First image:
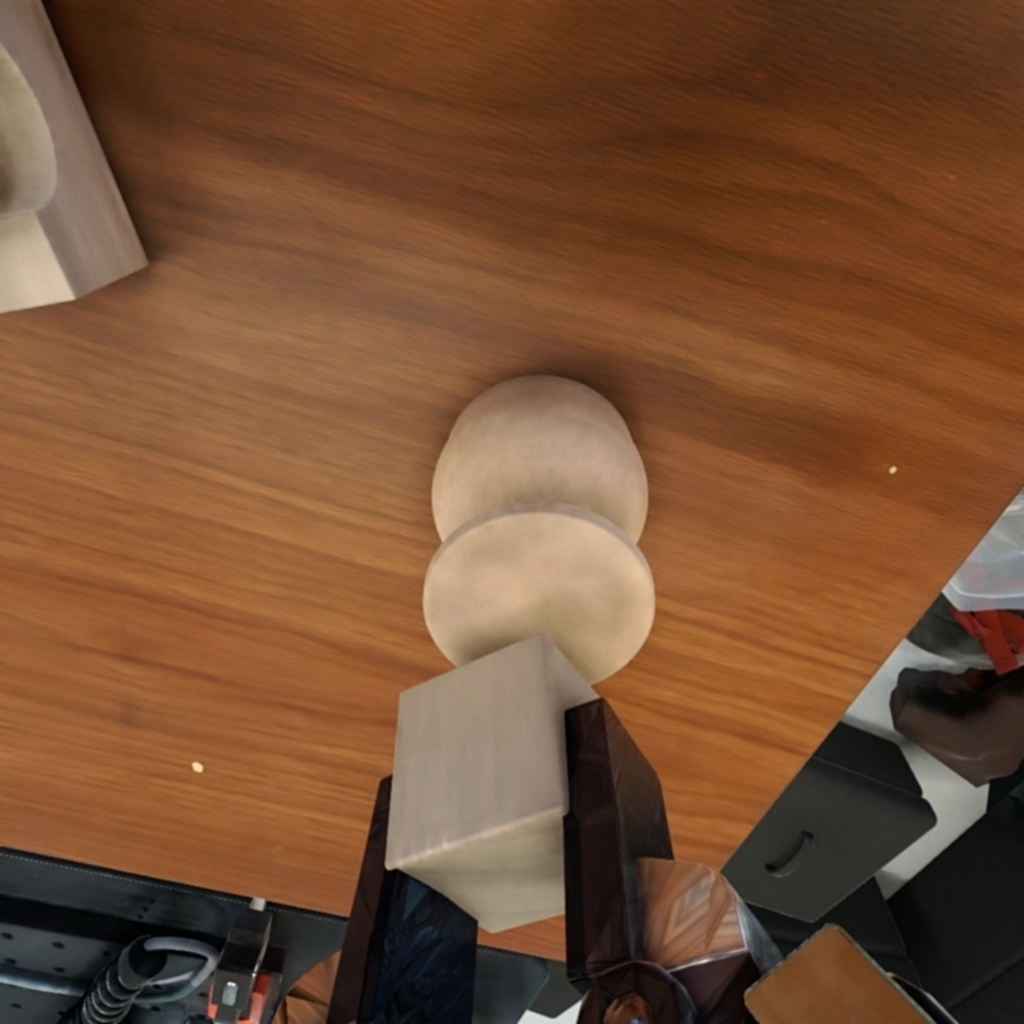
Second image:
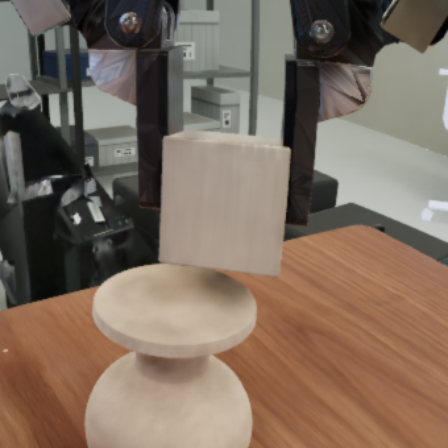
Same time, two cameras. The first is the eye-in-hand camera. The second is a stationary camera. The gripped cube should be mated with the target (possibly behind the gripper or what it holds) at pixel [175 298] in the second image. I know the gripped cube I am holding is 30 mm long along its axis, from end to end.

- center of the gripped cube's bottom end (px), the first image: (512, 705)
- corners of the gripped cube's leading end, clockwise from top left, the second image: (178, 235), (279, 247), (279, 279), (157, 263)
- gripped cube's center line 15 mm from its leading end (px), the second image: (229, 196)
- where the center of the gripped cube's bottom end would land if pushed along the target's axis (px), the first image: (514, 669)
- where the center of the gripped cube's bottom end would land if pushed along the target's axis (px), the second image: (221, 285)
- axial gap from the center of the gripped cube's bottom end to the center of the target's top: 8.9 mm
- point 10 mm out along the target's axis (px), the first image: (537, 651)
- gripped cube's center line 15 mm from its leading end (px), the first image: (515, 785)
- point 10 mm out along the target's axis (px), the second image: (176, 261)
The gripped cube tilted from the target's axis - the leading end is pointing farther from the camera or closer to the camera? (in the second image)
closer
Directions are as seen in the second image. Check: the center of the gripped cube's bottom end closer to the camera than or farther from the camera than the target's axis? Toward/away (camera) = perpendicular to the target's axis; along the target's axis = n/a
farther
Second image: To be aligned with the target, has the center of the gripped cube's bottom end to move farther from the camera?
no
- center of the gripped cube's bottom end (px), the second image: (224, 254)
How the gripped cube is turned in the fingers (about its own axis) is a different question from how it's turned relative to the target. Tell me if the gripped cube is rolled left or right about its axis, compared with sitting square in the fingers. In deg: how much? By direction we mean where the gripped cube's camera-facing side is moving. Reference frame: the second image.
0°
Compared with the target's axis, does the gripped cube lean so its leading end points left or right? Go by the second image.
left
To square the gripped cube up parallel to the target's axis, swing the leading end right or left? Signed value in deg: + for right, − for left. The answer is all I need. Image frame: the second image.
2
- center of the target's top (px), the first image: (538, 612)
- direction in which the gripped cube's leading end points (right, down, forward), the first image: [-0.04, -0.63, 0.78]
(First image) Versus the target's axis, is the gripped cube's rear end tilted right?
yes
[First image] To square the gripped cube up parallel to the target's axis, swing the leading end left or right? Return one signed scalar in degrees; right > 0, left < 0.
4
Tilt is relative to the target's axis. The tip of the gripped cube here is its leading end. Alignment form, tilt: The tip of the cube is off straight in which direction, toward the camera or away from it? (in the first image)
The tip is off straight by 8° toward the camera.
